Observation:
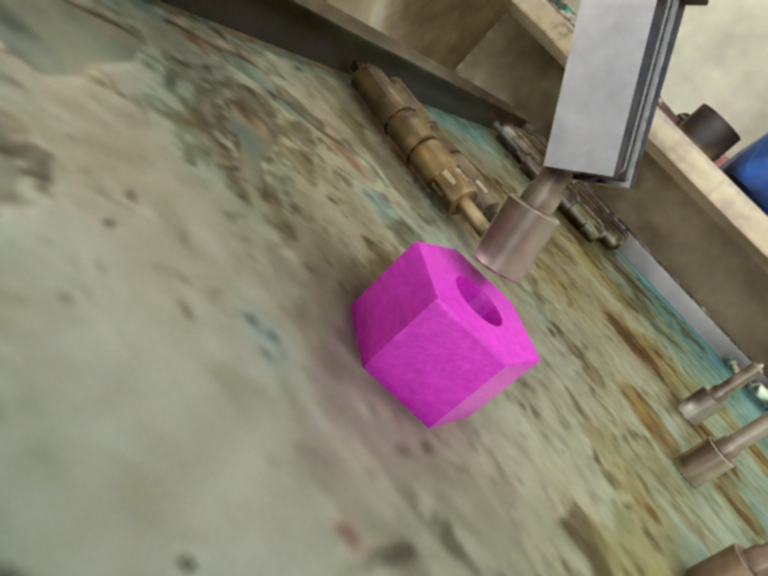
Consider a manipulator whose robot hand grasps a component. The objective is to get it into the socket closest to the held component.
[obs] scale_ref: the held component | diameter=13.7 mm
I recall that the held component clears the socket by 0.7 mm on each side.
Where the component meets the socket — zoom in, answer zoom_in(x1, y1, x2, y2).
zoom_in(390, 130, 620, 360)
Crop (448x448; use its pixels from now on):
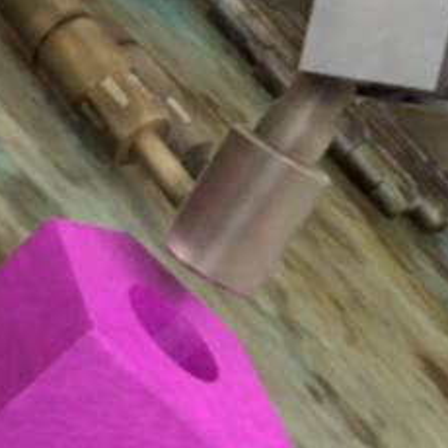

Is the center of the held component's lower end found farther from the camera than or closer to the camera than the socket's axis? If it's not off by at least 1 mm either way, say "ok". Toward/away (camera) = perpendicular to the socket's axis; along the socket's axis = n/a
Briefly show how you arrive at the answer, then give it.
Leading end at (206, 268), socket at (173, 332)
Gap along the axis ≈ 5.7 mm
Pushed straight in, it lands at (174, 298)
Its miss has a component of 23.7 px farther from the camera
Scale that way ≈ 2.42 px/mm
Offset = 23.7 / 2.42 = 9.8 mm
Final answer: farther
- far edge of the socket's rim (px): (187, 319)
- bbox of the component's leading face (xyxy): [159, 238, 254, 299]
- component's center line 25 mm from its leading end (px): (318, 94)
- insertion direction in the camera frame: [-0.66, 0.64, 0.40]
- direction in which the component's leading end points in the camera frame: [-0.48, 0.83, 0.29]
